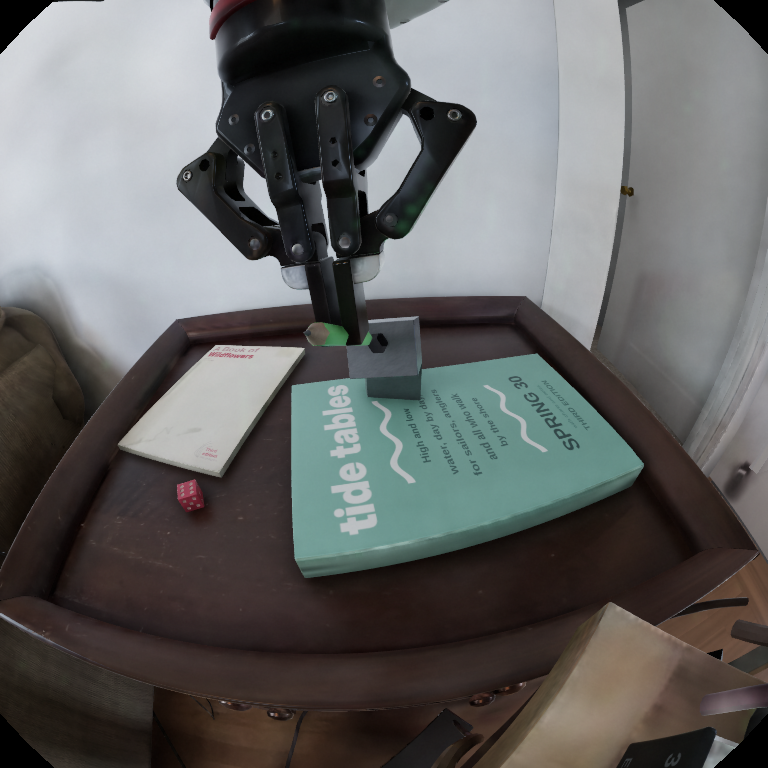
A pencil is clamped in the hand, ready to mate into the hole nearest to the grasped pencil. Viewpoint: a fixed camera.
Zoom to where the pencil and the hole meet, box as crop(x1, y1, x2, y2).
crop(320, 290, 420, 390)
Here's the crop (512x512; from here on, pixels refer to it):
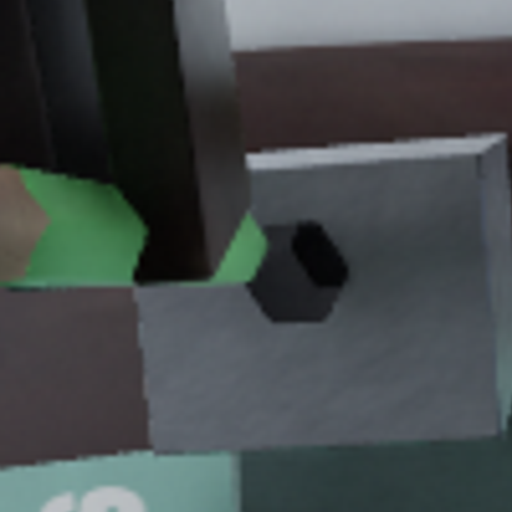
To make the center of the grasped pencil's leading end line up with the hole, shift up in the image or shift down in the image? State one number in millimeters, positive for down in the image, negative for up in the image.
3
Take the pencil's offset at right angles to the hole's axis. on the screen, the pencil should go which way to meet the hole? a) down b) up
a
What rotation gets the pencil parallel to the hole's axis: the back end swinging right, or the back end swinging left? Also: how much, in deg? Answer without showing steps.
0°
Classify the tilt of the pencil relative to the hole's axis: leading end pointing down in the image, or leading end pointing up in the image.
down
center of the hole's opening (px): (294, 273)
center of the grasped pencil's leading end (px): (229, 247)
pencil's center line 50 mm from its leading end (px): (99, 235)
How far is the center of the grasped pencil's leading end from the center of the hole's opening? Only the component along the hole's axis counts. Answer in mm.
Hard to tell when looking along the axis: probably 0 to 20 mm. A look from the side would settle it.
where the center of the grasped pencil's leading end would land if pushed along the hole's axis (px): (239, 242)
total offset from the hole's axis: 7 mm
